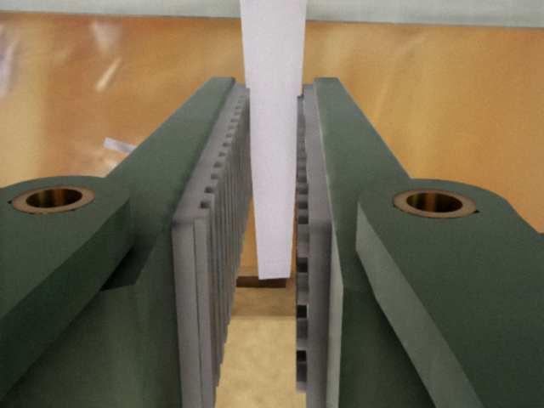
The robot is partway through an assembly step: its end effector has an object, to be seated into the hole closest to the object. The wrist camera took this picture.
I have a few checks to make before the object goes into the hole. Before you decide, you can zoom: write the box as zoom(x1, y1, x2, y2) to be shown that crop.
zoom(160, 110, 380, 330)
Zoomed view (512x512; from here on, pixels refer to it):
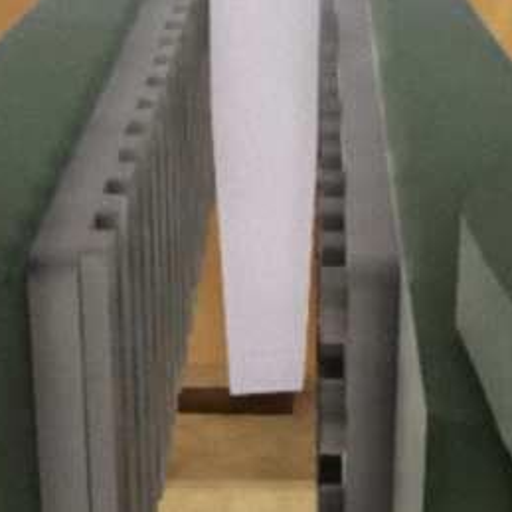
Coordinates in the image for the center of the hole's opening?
(233, 400)
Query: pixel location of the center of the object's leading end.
(267, 385)
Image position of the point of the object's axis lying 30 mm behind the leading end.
(263, 52)
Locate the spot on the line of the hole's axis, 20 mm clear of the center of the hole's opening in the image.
(228, 177)
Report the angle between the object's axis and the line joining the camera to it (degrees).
63°
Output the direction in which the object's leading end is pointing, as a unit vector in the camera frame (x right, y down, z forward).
[0.01, 0.94, 0.35]
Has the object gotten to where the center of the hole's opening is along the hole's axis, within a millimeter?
yes
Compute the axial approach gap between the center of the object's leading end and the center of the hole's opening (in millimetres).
0.5 mm
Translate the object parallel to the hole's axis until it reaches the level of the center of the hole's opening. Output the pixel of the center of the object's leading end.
(267, 390)
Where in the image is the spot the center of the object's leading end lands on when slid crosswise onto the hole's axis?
(233, 396)
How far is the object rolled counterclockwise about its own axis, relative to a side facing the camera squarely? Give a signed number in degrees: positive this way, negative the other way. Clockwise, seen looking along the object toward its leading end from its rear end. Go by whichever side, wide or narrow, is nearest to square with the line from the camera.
-3
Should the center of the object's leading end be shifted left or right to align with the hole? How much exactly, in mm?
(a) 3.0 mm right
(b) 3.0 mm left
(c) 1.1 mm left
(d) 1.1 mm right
b
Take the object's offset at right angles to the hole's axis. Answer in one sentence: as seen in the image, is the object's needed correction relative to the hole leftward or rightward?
Its needed correction is leftward.
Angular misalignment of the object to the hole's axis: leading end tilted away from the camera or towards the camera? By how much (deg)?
away, 4°
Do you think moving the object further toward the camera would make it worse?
No
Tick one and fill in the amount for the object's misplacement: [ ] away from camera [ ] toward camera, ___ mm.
Away from camera, 2.1 mm
